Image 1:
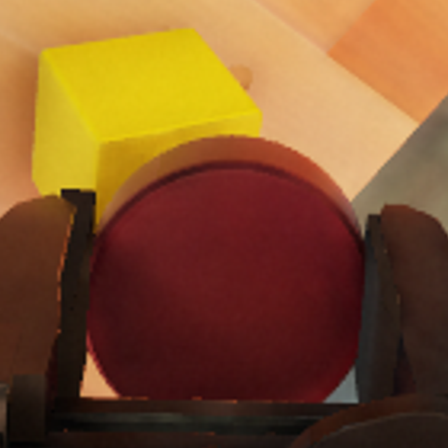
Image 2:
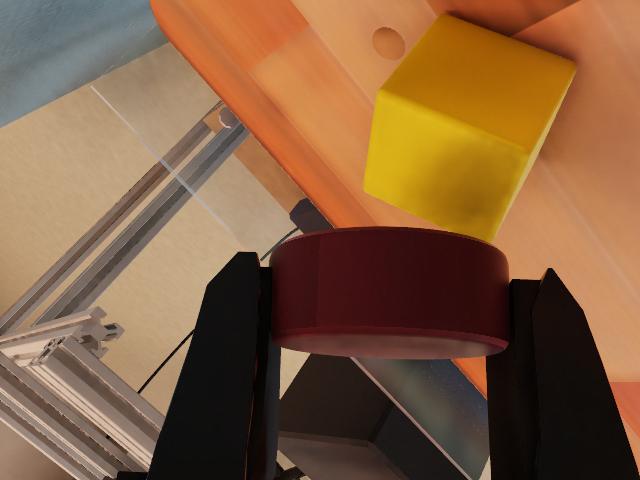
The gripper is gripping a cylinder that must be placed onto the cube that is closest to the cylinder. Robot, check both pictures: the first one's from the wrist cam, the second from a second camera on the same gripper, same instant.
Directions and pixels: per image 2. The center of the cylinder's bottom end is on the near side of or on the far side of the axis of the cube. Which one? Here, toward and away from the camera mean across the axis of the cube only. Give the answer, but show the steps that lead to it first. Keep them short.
Image 2: leading end at (386, 256), cube at (434, 175)
Image 1: leading end at (229, 262), cube at (176, 197)
Let g be the gap along the axis, d the offset away from image 2's camera, and s the offset to the right in image 2
s ≈ 0.6 mm
In image 2 it looks 16.6 mm out along the axis: 0.75 g + 0.66 d = 16.6
In image 1 it looks 13.0 mm out along the axis: 0.73 g - 0.51 d - 0.46 s = 13.0
Solving: g = 19.9 mm, d = 2.5 mm
So: far side
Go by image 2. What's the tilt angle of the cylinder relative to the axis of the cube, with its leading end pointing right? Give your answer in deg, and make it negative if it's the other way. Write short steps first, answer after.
Leading end at (386, 256)
10 mm back along its center line: (385, 311)
If it were straight, that would be at (360, 296)
The difference has a component of 29.4 px right
At about 5.77 px/mm, that's 29.4 / 5.77 = 5.1 mm
Its rear end leans asin(5.1 / 10) = 31° that way, so its leading end points left
So: -31
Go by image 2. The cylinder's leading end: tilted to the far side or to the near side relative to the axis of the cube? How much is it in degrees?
near side, 17 degrees
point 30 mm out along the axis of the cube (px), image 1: (256, 318)
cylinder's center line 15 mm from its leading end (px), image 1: (228, 301)
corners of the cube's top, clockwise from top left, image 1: (99, 144), (266, 112), (243, 243), (86, 283)
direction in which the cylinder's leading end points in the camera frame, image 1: [-0.12, -0.13, 0.98]
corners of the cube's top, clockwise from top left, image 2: (375, 90), (529, 154), (486, 251), (360, 192)
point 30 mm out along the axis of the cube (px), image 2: (361, 288)
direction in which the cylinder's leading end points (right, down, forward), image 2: [0.04, -0.96, 0.26]
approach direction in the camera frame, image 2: [0.50, -0.69, 0.52]
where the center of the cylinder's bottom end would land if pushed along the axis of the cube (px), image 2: (432, 184)
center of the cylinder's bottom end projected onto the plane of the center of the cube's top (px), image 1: (177, 185)
